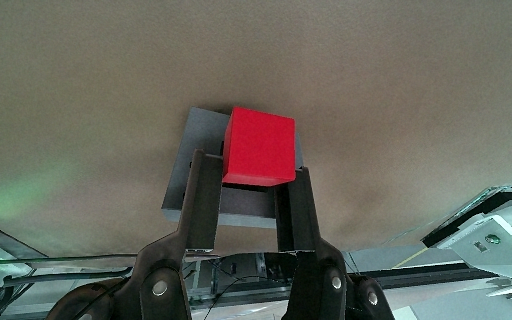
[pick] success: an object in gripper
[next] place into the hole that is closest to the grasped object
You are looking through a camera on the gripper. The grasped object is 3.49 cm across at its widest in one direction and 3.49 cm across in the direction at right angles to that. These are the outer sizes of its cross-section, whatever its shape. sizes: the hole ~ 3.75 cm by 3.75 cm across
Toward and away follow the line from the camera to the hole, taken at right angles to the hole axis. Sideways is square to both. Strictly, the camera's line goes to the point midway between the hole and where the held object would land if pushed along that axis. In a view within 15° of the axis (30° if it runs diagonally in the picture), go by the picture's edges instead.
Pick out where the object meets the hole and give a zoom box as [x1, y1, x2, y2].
[180, 100, 300, 220]
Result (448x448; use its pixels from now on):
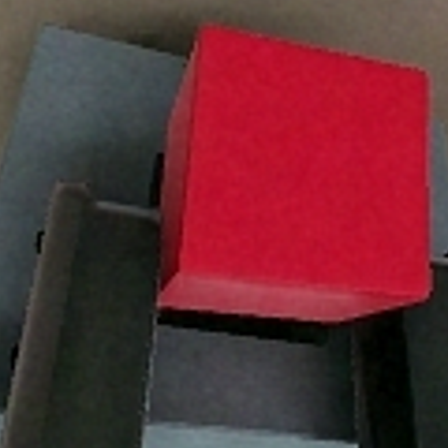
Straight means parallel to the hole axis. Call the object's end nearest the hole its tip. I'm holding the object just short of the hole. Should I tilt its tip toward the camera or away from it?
Toward the camera.
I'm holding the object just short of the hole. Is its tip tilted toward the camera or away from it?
Away from the camera.
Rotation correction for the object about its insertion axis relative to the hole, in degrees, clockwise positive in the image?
+2
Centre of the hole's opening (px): (238, 245)
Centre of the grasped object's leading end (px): (253, 221)
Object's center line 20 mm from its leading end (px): (285, 190)
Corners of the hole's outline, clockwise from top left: (155, 151), (324, 185), (328, 347), (131, 321)
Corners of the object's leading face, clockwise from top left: (168, 119), (343, 148), (338, 323), (148, 306)
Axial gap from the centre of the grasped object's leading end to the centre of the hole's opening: 10.7 mm
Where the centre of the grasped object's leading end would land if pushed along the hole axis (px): (238, 247)
